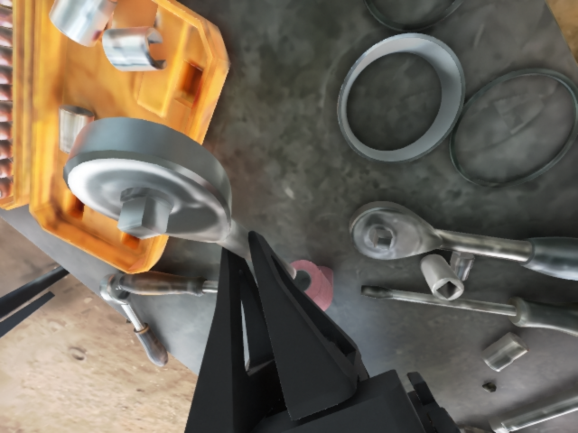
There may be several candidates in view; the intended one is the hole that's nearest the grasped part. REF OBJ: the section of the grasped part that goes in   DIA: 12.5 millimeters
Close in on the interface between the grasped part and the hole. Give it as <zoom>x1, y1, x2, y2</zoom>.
<zoom>250, 220, 350, 320</zoom>
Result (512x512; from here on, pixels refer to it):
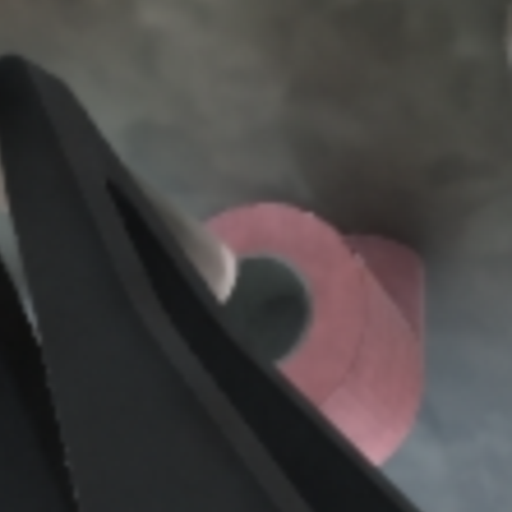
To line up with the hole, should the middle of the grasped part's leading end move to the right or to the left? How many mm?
right, 4 mm
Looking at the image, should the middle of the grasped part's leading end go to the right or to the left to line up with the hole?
right
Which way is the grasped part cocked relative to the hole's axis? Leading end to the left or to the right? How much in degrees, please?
Hard to tell from this view: probably between 25 degrees left and 7 degrees right. I'd look again from closer, or from another side.
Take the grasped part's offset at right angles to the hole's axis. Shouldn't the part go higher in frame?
No
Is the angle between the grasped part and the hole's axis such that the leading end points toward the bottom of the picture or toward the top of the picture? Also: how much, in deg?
Unclear from this view: probably between 14 degrees up and 17 degrees down. I'd look again from closer, or from another side.
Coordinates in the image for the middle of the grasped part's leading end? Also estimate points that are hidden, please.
[200, 275]
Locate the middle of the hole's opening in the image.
[253, 312]
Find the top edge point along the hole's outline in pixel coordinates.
[252, 257]
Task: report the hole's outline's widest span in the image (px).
116 px
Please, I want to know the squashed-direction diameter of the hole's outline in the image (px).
104 px
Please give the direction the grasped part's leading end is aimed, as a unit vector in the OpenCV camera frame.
[0.33, 0.41, 0.85]
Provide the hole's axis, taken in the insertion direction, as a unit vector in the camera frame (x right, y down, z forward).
[0.36, 0.51, 0.78]
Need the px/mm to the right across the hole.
6.0
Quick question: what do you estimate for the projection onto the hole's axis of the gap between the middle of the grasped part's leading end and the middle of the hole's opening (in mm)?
14 mm
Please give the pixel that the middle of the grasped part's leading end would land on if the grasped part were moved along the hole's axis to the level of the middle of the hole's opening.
[231, 304]
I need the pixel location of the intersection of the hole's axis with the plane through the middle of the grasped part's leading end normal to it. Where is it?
[222, 283]
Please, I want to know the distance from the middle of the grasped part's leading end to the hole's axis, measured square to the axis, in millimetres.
4 mm
